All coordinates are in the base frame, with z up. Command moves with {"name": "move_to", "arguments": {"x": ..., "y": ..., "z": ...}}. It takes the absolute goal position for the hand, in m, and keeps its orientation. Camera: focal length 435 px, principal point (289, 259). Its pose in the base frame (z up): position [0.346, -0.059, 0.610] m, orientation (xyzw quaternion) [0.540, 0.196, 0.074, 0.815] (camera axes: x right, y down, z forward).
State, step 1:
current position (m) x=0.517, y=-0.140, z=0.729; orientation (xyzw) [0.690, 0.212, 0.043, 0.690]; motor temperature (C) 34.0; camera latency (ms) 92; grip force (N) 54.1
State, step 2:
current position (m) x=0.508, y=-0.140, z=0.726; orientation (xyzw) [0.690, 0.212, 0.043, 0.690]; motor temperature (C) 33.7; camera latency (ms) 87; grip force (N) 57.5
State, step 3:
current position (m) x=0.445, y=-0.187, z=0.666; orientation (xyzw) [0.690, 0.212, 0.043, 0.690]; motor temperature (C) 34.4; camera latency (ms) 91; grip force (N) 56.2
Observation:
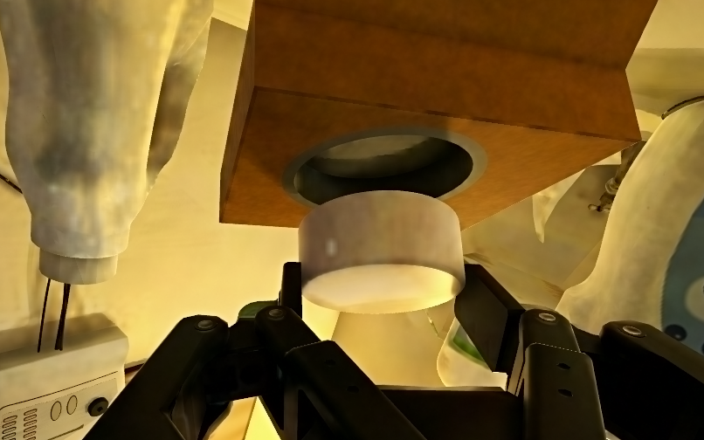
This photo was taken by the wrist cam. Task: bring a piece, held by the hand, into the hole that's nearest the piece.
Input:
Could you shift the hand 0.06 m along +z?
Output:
{"name": "move_to", "arguments": {"x": 0.445, "y": -0.187, "z": 0.726}}

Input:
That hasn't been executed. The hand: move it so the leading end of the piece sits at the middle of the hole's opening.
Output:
{"name": "move_to", "arguments": {"x": 0.440, "y": -0.187, "z": 0.647}}
